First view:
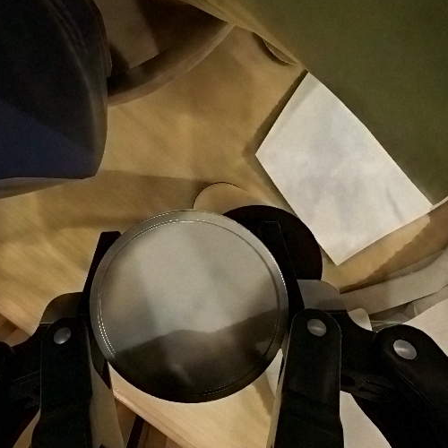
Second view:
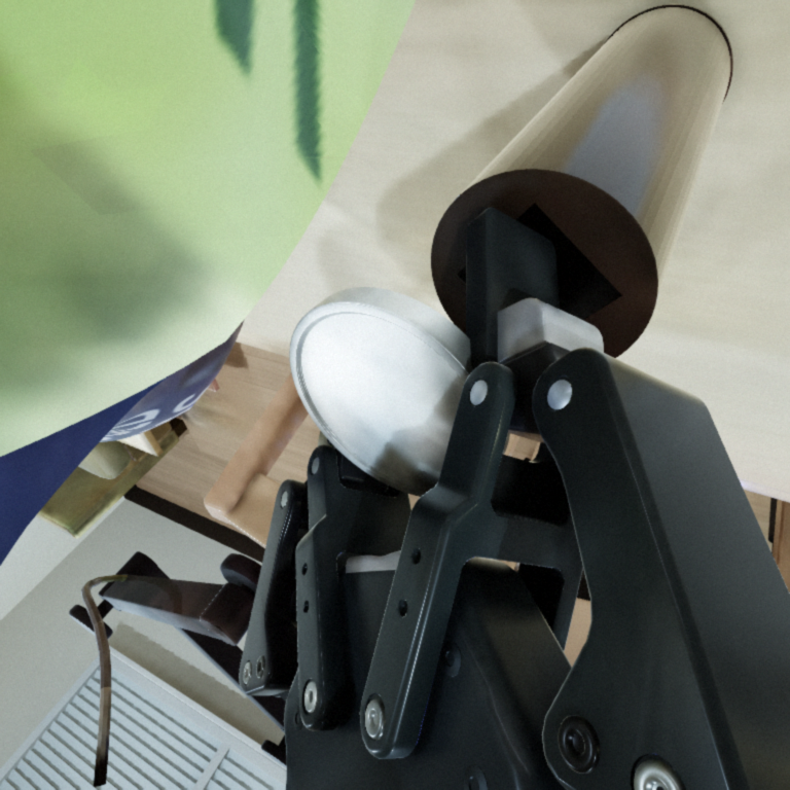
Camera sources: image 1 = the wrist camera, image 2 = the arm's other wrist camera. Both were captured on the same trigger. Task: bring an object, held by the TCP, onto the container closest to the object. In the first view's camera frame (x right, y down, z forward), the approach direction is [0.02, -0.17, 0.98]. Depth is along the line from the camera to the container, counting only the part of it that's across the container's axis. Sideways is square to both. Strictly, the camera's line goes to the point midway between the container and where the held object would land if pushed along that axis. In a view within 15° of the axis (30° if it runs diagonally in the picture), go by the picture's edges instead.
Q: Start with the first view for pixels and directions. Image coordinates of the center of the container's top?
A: (255, 271)

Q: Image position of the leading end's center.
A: (188, 301)

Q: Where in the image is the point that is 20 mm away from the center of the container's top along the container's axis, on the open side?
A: (267, 291)

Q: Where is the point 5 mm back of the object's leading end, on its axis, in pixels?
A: (188, 307)

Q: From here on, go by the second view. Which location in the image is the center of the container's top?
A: (533, 284)

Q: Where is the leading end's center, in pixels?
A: (400, 392)

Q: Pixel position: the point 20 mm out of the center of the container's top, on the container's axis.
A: (504, 332)

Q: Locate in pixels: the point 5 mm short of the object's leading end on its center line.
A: (389, 405)

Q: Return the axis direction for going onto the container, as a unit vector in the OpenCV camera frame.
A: [0.47, -0.64, 0.61]

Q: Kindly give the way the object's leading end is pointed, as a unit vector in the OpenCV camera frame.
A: [0.53, -0.59, 0.62]

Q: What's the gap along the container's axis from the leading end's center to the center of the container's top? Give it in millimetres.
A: 31.2 mm

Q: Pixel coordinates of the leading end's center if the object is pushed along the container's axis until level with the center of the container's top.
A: (453, 320)

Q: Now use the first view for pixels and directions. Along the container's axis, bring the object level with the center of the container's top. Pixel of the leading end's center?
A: (190, 266)

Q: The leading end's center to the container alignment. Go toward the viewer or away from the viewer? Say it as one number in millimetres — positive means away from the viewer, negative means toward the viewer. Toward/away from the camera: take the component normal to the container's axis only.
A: 8.5

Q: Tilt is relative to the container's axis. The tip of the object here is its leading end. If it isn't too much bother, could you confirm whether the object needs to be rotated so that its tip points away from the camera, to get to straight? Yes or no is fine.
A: No

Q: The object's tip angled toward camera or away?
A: away

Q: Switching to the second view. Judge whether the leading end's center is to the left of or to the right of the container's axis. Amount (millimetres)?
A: 11.8 mm left

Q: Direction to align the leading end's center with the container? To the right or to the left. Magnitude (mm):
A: 11.8 mm right
